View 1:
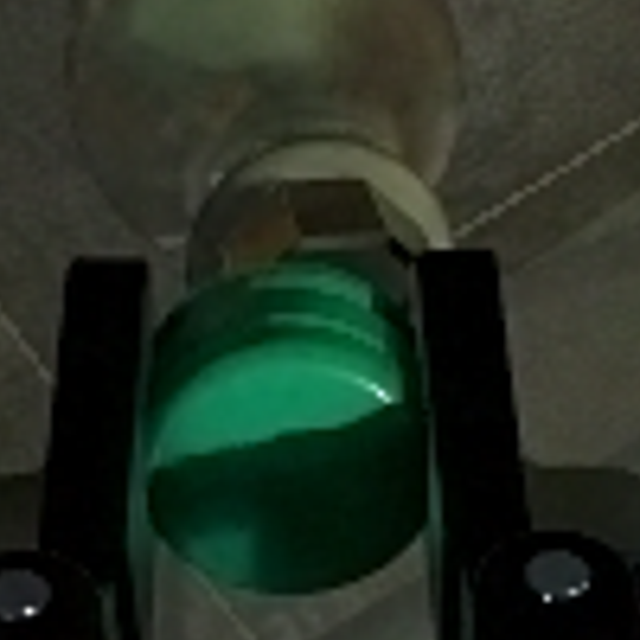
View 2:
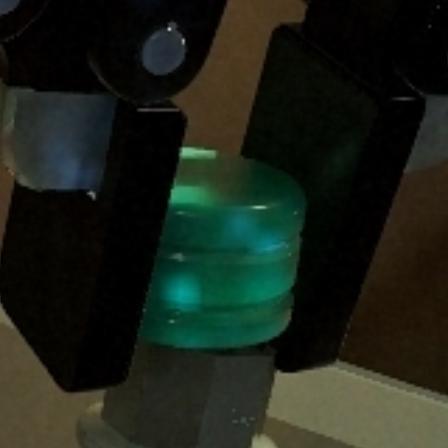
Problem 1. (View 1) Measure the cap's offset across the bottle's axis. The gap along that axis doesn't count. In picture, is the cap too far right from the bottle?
No
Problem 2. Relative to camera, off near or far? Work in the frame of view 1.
Far
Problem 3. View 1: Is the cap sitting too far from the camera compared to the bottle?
Yes
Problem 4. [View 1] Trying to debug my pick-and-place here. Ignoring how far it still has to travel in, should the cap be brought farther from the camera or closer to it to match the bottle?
Closer
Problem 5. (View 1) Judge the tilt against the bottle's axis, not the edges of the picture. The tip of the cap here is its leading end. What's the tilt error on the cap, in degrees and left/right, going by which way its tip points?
6° right
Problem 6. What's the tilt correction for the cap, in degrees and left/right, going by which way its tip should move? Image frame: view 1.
6° left
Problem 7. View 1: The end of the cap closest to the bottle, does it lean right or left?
It leans right.
